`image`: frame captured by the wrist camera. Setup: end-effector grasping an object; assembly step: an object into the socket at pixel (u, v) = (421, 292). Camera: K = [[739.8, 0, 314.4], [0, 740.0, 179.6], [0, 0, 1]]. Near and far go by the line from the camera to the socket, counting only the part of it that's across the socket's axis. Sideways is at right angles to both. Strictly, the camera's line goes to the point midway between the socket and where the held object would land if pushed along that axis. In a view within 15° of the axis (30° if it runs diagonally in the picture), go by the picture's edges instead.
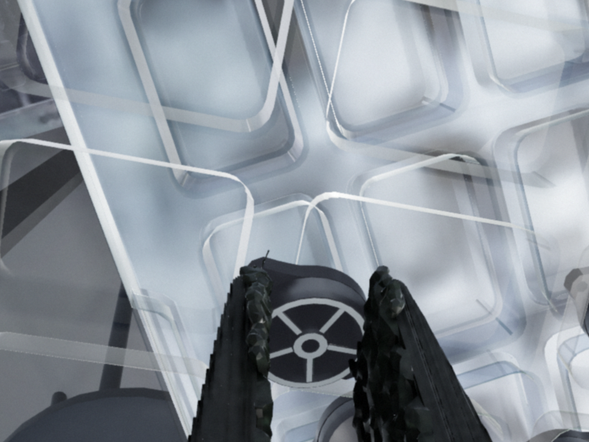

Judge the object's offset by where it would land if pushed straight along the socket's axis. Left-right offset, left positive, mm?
18.0 mm
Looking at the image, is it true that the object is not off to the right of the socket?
Yes
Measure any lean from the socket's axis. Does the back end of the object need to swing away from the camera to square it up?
No
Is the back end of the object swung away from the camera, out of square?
Yes
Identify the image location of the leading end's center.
(305, 315)
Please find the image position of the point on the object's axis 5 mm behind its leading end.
(309, 338)
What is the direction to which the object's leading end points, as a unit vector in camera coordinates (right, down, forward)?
[-0.11, -0.51, 0.85]
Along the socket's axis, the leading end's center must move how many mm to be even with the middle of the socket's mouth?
5.9 mm
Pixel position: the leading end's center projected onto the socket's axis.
(430, 305)
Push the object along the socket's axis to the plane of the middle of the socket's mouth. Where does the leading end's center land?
(302, 301)
